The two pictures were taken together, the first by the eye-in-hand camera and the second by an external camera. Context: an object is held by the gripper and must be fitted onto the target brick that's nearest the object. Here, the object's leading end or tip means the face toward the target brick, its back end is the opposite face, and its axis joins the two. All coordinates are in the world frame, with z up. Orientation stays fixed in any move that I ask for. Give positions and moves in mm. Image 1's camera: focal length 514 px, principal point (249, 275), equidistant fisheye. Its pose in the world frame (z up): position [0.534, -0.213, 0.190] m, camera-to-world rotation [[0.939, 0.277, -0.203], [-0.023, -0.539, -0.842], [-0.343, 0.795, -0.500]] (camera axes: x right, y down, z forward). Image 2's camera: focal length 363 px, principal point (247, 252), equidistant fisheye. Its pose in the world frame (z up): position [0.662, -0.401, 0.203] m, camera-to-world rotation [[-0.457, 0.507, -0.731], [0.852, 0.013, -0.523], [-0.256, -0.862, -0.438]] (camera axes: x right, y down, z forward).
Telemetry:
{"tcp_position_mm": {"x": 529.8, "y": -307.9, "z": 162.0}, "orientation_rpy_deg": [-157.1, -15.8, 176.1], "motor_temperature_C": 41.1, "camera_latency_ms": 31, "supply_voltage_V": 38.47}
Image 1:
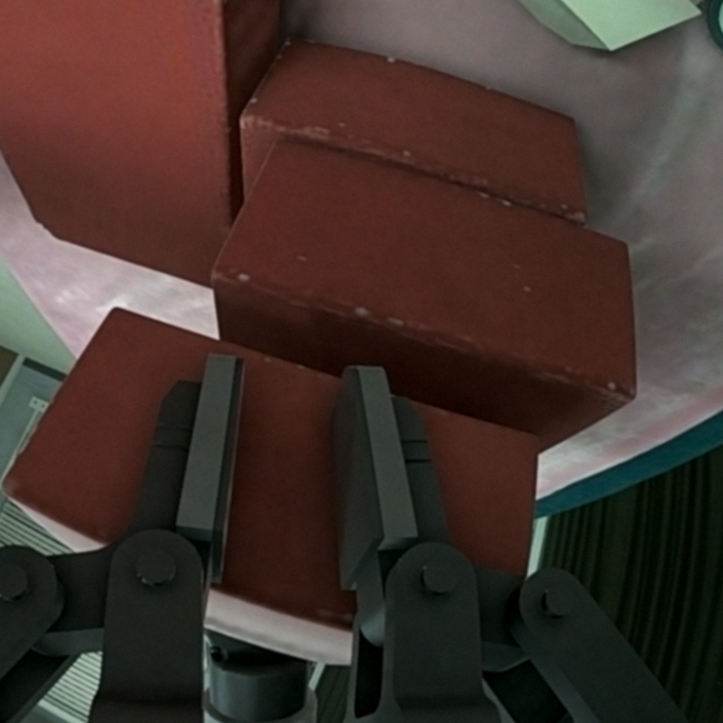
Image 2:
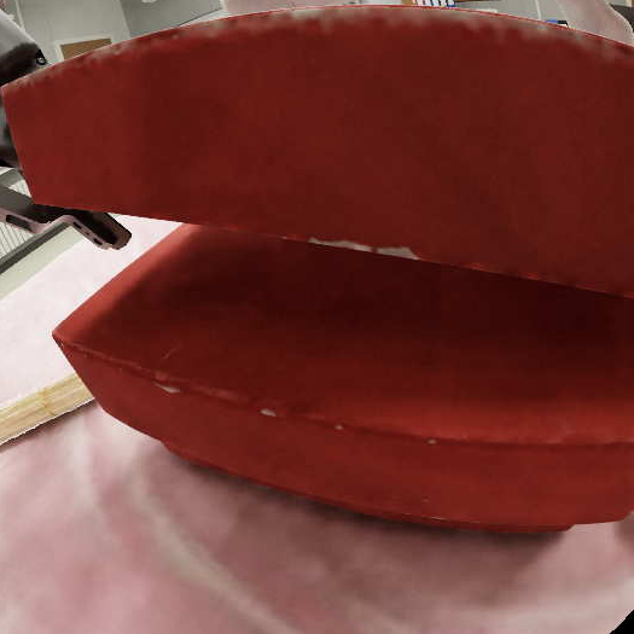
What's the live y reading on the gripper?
-307.9
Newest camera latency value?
31 ms
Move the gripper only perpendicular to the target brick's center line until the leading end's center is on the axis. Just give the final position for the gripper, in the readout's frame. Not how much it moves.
{"x": 550.8, "y": -308.1, "z": 162.0}
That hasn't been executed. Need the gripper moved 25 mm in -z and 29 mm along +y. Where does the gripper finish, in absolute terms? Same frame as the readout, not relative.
{"x": 529.8, "y": -278.9, "z": 137.0}
